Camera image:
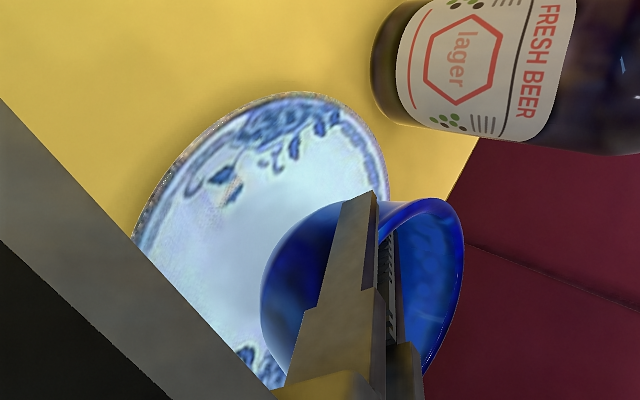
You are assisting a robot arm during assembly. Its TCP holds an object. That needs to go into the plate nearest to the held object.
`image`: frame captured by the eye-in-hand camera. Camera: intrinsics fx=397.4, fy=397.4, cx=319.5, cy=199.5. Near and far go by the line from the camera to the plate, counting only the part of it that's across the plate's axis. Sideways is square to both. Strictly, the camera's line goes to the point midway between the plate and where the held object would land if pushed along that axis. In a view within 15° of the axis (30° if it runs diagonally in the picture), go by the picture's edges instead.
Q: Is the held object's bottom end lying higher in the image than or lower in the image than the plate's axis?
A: higher
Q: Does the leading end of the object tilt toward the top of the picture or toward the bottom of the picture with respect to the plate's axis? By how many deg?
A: 0.7° up
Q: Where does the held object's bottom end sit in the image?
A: [309, 271]
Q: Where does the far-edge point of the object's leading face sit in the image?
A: [341, 287]
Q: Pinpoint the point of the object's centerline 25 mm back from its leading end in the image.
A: [349, 292]
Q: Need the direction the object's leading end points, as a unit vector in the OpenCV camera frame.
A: [-0.71, -0.26, 0.65]
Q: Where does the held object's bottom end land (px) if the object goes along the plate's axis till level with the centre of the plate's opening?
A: [296, 263]
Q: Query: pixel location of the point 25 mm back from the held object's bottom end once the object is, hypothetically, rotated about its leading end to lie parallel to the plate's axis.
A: [349, 291]
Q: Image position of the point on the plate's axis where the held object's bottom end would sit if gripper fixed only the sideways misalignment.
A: [307, 272]
